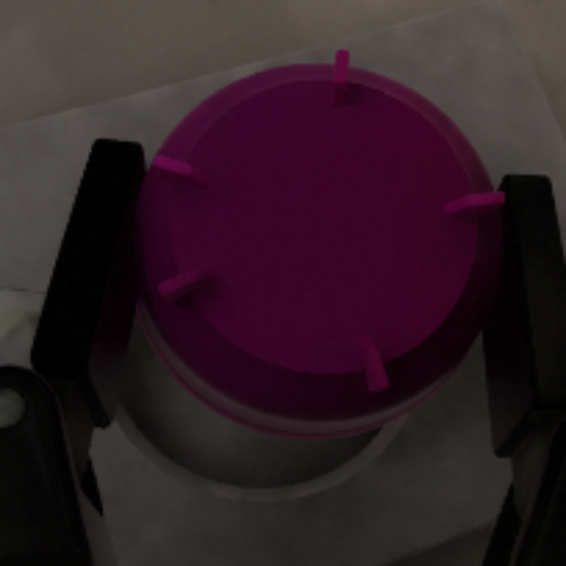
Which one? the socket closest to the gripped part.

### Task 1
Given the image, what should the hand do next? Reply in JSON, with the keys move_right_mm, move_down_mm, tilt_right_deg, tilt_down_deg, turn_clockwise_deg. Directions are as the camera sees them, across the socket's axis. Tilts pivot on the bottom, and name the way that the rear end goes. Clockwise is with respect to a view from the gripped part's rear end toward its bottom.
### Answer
{"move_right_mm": -8.1, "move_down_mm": 12.6, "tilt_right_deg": 1, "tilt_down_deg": 1, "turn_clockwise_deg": 0}
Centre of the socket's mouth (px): [259, 338]
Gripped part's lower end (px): [312, 259]
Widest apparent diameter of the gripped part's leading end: 359 px
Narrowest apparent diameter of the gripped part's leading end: 344 px
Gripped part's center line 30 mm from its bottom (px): [325, 223]
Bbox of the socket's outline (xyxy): [91, 178, 426, 501]
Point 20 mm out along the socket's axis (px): [260, 334]
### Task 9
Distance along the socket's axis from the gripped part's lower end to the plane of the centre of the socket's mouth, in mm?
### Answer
Unclear from nearly end-on: about 21 to 38 mm. A look from the side would settle it.
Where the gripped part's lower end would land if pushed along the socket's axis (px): [303, 275]
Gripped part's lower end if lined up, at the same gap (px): [260, 333]
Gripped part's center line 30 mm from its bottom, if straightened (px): [328, 229]
